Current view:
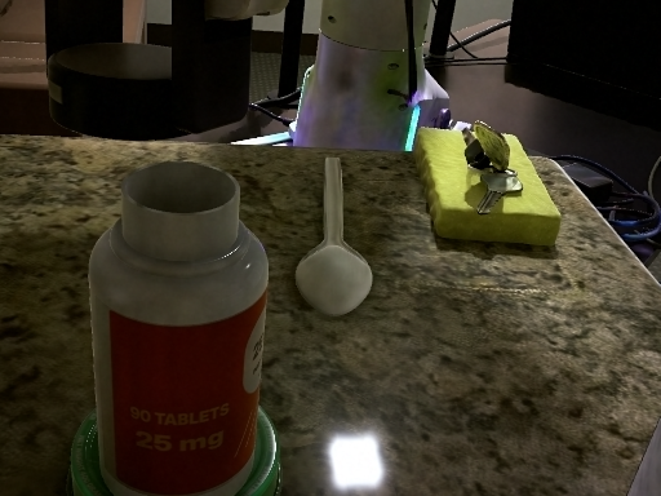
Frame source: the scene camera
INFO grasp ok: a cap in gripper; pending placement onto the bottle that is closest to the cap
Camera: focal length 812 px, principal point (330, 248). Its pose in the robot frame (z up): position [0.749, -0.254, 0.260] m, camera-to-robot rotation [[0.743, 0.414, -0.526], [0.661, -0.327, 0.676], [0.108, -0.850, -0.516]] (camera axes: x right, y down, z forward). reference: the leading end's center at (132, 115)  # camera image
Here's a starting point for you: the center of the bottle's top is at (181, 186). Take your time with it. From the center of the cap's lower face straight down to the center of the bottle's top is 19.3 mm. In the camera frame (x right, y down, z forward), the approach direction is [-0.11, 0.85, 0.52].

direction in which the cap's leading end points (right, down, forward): [-0.10, 0.89, 0.44]
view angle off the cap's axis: 72.4°
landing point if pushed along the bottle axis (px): (133, 182)
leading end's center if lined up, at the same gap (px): (182, 120)
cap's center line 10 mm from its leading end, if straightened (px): (131, 78)
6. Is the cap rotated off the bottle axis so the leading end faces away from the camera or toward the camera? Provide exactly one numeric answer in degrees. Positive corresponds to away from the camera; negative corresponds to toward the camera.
-5.3
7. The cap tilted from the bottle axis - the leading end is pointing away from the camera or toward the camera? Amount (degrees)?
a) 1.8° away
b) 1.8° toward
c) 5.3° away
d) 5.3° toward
d
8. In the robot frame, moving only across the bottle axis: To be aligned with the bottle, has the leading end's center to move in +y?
yes
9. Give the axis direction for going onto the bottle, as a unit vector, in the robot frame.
[0.00, 0.00, -1.00]
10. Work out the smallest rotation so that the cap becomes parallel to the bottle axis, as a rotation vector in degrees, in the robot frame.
[4, 4, 0]
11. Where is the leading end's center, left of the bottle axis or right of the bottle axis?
left
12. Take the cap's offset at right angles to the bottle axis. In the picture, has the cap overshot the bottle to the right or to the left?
It has overshot to the left.
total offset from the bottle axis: 12.7 mm
